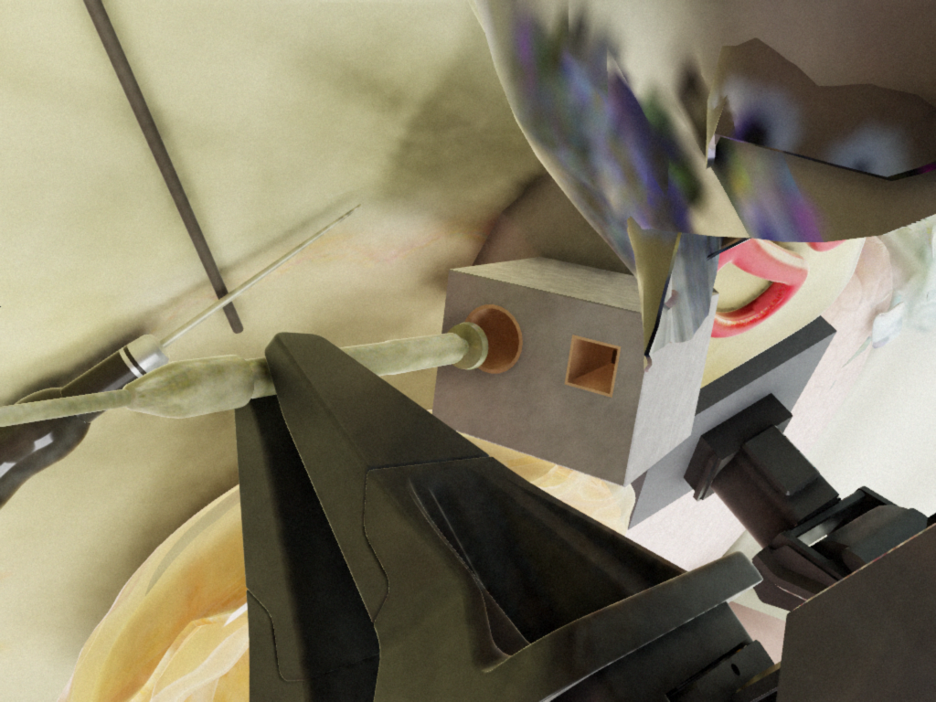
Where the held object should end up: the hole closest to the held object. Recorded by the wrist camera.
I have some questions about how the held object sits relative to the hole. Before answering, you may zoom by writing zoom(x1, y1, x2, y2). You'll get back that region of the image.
zoom(340, 210, 560, 430)
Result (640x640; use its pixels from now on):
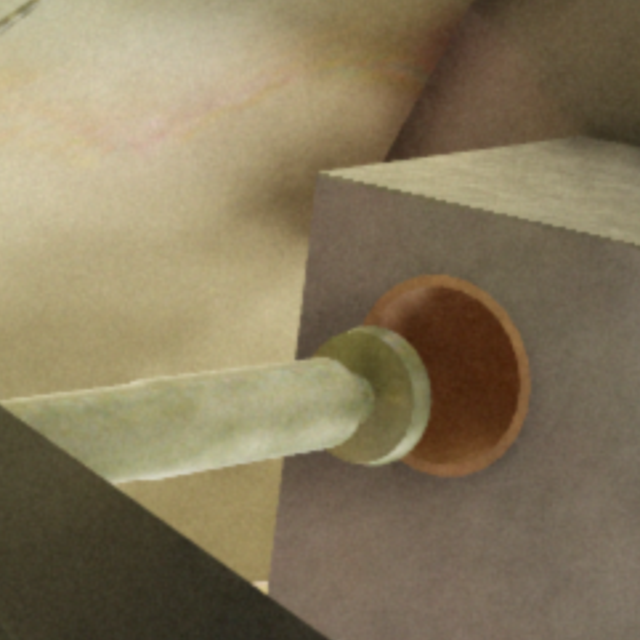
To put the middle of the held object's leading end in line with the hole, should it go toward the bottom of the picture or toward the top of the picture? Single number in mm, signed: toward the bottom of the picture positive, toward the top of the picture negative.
-0.1
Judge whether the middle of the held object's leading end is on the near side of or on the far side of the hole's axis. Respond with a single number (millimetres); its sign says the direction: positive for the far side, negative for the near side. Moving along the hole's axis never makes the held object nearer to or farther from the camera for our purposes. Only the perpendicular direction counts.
2.2
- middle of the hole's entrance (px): (440, 376)
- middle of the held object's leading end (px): (384, 393)
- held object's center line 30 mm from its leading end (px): (150, 429)
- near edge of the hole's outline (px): (516, 354)
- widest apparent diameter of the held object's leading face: 132 px
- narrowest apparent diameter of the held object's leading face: 110 px
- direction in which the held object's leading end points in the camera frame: [0.53, -0.09, 0.84]
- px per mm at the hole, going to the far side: 10.8
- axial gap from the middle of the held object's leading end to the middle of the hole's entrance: 5.3 mm
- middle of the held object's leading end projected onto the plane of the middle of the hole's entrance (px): (418, 383)
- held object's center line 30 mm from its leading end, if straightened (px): (155, 459)
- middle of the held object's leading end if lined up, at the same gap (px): (406, 386)
